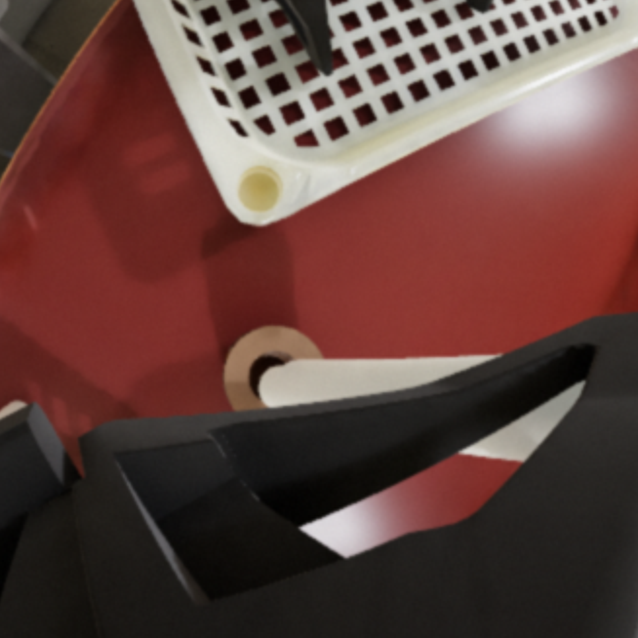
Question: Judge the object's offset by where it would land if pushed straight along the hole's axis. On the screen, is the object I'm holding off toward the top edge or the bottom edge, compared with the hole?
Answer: bottom
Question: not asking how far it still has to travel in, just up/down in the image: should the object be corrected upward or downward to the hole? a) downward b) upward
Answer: b
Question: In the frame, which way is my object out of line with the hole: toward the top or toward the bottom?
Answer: bottom
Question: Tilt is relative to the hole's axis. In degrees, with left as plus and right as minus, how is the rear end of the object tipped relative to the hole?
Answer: -20°
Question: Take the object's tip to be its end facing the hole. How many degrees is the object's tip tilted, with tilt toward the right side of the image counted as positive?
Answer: -20°
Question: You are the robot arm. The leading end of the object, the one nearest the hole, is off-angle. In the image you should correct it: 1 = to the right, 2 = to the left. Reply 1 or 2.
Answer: 1
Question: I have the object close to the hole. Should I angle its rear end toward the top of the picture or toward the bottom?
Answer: Top
